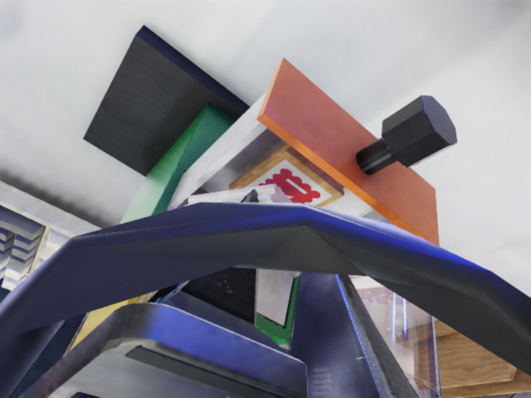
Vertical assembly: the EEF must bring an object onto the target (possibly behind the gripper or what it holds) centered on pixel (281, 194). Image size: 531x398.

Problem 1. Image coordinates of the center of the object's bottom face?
(254, 214)

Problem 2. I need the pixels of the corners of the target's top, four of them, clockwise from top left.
(224, 193), (286, 150), (344, 196), (277, 229)

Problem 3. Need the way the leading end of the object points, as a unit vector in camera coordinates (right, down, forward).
[0.30, -0.82, 0.48]

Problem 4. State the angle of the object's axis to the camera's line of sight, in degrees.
64°

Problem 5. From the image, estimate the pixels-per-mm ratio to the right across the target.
2.4

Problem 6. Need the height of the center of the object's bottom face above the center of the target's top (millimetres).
19.5 mm

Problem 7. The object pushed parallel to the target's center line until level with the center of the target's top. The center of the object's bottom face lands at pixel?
(265, 176)

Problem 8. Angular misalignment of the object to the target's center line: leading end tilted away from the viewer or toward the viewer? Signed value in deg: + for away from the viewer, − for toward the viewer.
-9

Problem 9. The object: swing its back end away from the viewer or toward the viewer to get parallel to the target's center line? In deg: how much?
toward, 9°

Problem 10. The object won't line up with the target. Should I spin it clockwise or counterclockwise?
Spin it 17° counterclockwise.

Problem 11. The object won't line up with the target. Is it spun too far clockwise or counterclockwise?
It's spun 17° too far clockwise.

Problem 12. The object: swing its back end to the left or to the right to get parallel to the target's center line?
right

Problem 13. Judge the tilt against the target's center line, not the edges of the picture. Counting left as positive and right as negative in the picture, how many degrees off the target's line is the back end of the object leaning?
3°

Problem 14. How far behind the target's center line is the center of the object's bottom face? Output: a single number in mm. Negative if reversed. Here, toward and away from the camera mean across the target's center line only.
-8.8

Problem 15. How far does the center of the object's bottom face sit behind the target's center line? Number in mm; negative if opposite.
-8.8

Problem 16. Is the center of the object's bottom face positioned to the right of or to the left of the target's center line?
left

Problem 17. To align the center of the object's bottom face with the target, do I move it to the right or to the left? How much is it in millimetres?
right, 8.2 mm

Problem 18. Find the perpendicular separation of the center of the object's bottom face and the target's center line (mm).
12.0 mm
